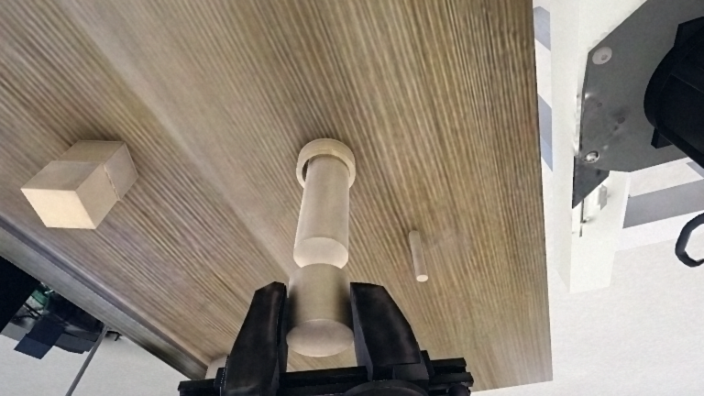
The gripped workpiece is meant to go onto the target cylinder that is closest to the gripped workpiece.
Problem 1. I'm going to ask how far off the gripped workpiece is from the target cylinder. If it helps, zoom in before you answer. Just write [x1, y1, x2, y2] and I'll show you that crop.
[230, 180, 410, 360]
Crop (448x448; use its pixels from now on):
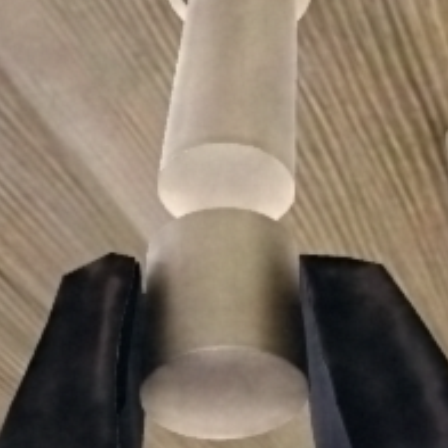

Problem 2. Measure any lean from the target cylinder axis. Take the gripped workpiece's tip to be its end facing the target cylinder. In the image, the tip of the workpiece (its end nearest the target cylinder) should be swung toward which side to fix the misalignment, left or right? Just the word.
right

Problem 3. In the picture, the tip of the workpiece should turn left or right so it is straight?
right

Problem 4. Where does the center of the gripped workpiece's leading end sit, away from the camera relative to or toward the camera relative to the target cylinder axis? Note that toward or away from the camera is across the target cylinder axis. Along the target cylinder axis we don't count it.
toward

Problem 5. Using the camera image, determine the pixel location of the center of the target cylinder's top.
(226, 190)

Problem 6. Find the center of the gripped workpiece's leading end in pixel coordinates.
(222, 256)

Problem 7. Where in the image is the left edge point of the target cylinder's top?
(157, 186)

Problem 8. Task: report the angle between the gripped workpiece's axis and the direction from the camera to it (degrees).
53°

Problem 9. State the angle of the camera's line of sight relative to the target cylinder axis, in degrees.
50°

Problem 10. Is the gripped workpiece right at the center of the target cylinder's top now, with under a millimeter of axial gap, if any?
no

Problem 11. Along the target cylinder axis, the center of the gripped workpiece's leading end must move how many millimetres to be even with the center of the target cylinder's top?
18.3 mm

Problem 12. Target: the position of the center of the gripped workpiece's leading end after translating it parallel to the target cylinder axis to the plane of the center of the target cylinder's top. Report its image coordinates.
(228, 185)
